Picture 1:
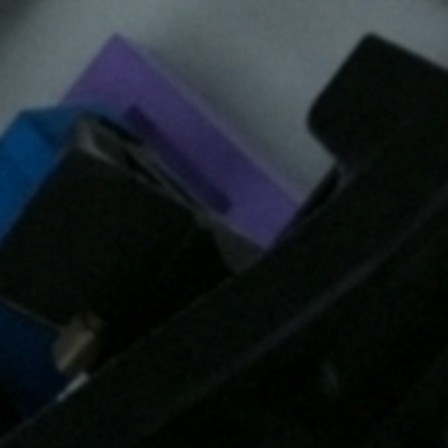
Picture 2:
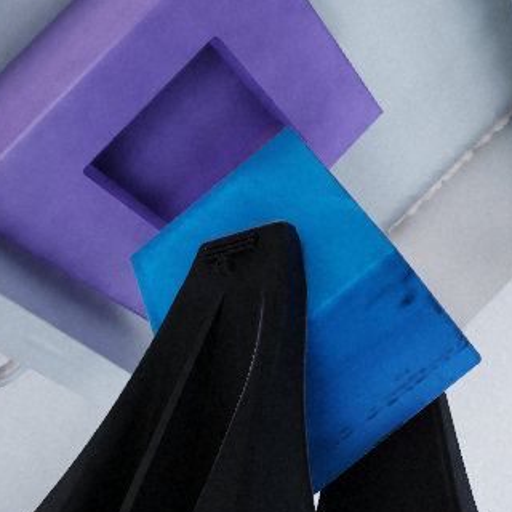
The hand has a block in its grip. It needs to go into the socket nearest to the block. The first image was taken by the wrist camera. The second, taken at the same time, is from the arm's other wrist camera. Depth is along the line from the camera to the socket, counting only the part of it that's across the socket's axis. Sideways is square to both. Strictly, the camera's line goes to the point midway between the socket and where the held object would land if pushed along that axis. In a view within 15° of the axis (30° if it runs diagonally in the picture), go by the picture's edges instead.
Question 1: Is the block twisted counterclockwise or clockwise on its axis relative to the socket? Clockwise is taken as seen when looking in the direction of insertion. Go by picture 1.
clockwise
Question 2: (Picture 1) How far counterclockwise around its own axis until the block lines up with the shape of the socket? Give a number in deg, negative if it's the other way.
+1.7
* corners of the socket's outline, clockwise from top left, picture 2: [216, 33], [309, 143], [198, 259], [80, 171]
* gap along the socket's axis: 0.0365 m
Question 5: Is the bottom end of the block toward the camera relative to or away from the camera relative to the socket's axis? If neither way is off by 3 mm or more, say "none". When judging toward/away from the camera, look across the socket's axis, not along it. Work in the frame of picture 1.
toward
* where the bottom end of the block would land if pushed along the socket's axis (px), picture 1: [156, 203]
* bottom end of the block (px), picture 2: [262, 243]
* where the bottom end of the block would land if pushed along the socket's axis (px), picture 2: [202, 180]
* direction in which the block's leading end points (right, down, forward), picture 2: [-0.38, -0.51, 0.77]
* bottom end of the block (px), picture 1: [109, 211]
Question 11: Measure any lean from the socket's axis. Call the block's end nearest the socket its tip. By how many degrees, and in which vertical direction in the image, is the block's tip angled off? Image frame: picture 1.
8.6° up
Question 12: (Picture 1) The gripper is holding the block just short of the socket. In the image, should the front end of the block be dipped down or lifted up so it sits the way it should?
down
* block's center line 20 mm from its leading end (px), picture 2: [293, 295]
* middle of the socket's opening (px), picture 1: [136, 200]
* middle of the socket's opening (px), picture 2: [206, 156]
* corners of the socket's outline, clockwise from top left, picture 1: [133, 102], [233, 204], [139, 309], [56, 197]
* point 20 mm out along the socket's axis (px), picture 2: [237, 187]
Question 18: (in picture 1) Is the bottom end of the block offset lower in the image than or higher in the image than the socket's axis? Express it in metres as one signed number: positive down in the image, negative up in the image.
+0.0020
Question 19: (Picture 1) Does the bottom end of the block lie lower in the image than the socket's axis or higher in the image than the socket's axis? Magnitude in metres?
lower, 0.0020 m
